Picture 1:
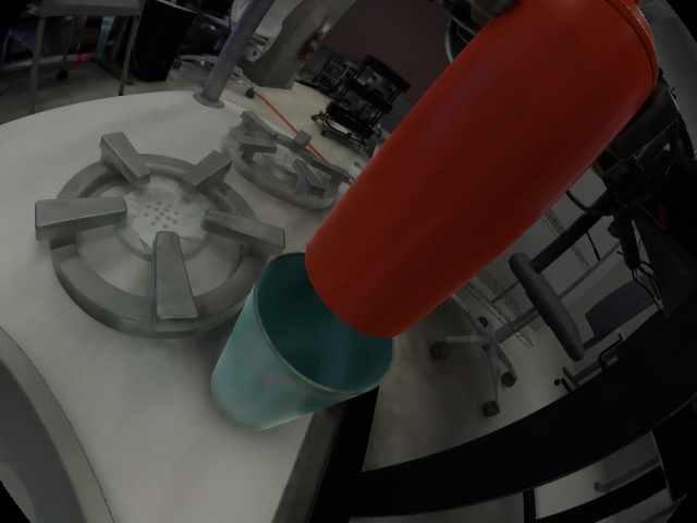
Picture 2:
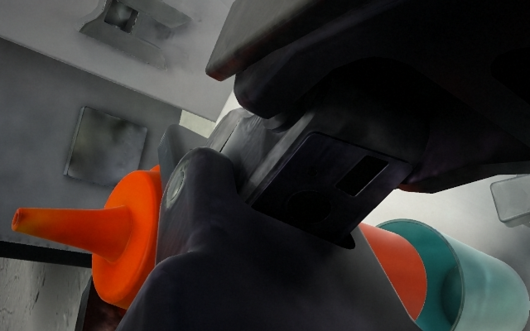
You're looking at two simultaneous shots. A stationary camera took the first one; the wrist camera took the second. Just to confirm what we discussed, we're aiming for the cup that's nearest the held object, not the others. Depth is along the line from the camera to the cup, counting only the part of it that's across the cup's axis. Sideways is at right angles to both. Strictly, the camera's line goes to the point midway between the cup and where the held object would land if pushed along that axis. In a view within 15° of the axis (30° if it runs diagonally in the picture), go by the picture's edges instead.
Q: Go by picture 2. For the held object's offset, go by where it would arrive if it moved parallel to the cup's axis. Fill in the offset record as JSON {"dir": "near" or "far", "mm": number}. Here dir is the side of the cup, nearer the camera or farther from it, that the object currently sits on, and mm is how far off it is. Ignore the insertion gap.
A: {"dir": "near", "mm": 2}
